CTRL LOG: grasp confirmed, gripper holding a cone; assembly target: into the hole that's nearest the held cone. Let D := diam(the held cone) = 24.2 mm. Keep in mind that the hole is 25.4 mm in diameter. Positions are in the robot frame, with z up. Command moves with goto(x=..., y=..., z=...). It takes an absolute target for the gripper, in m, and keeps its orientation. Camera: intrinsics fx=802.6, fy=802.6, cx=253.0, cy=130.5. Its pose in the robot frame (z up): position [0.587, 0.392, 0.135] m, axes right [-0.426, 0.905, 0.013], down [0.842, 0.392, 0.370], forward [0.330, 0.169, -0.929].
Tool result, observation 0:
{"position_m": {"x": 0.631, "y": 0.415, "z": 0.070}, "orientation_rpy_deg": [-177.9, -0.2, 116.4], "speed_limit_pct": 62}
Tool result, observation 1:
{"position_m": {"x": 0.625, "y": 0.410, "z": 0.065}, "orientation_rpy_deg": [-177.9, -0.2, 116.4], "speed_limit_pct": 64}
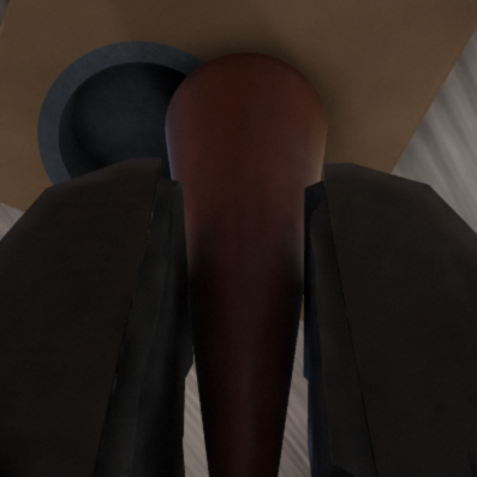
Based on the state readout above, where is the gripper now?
{"x": 0.625, "y": 0.410, "z": 0.065}
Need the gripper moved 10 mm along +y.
goto(x=0.625, y=0.420, z=0.065)
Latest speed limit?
64%
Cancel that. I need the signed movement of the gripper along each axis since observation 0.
{"x": -0.006, "y": -0.005, "z": -0.005}
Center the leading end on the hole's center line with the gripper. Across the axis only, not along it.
goto(x=0.634, y=0.397, z=0.065)
